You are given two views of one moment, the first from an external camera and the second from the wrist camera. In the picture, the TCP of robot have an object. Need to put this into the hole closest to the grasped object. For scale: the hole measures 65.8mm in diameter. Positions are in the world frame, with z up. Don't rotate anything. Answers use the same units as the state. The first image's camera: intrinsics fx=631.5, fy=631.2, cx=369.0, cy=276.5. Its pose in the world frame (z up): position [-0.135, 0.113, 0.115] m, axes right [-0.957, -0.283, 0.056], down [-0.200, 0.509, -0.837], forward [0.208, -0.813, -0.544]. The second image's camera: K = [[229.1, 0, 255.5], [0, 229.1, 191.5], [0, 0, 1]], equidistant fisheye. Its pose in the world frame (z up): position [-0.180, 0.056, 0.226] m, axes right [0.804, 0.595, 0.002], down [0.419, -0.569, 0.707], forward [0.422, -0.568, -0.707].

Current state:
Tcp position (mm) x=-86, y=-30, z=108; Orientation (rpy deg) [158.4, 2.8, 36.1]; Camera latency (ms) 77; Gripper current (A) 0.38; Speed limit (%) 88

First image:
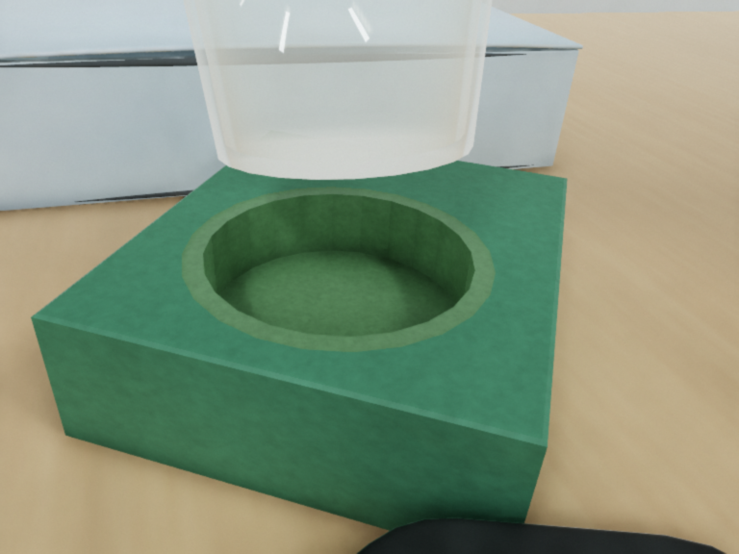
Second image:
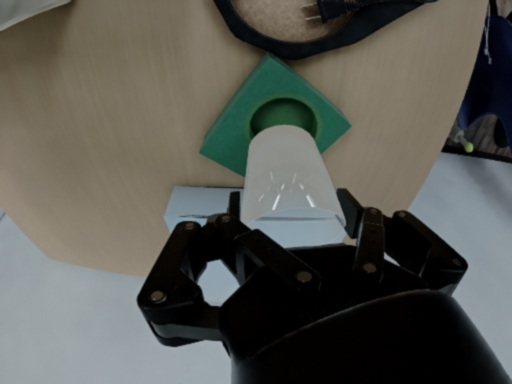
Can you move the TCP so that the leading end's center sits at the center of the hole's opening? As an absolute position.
x=-88, y=-21, z=83
